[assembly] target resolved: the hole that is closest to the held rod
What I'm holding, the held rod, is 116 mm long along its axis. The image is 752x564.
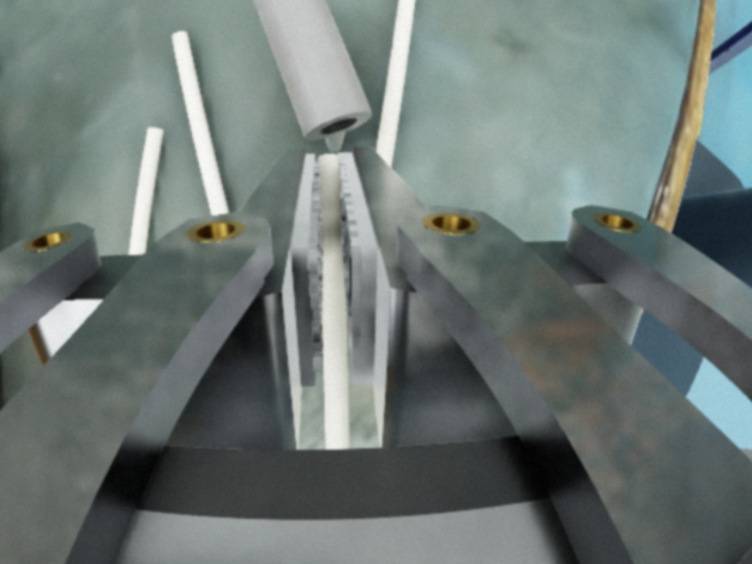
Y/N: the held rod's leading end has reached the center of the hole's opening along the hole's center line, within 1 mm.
No
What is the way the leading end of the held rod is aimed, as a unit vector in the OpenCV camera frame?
[-0.03, -0.99, 0.11]
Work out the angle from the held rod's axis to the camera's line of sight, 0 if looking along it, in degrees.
70 deg
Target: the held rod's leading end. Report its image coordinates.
(329, 157)
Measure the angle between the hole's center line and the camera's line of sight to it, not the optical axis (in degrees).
76 deg
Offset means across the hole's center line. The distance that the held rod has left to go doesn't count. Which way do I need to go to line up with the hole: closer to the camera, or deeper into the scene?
Deeper into the scene.
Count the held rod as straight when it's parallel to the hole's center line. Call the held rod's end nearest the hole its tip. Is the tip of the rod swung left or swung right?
It's swung right.
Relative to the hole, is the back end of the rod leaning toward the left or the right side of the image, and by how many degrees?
Toward the left side, 16 degrees
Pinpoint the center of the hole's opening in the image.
(338, 126)
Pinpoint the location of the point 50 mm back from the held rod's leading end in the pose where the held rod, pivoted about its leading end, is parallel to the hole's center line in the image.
(397, 357)
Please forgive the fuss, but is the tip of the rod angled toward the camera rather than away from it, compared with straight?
No
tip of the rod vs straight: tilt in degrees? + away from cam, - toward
+10°
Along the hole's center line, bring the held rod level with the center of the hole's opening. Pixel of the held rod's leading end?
(319, 130)
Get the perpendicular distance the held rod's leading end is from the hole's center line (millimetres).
5.3 mm
